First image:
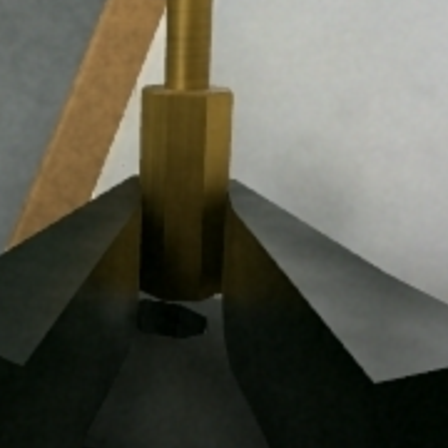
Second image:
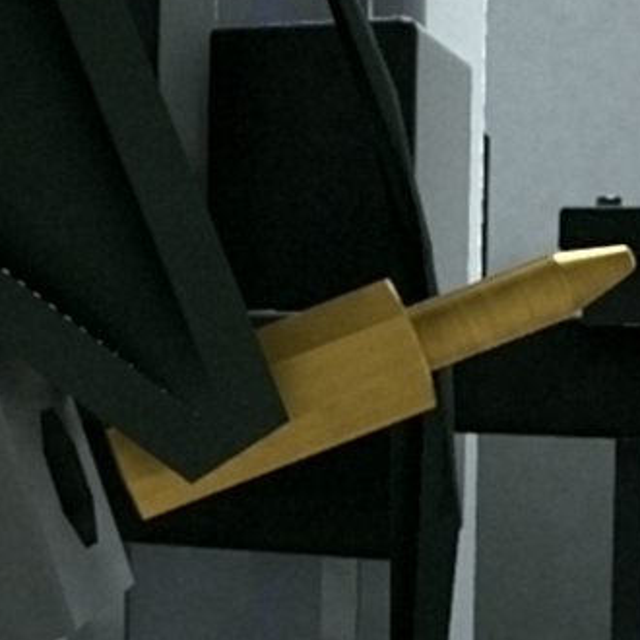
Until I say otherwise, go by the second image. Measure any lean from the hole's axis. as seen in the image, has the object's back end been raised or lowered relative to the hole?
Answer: it's been raised.

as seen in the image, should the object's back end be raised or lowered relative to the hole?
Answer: it should be lowered.

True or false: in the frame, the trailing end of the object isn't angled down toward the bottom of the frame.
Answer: True

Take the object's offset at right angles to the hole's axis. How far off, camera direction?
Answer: 2 mm too close to the camera.

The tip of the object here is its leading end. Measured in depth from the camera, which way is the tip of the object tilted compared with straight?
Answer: Toward the camera
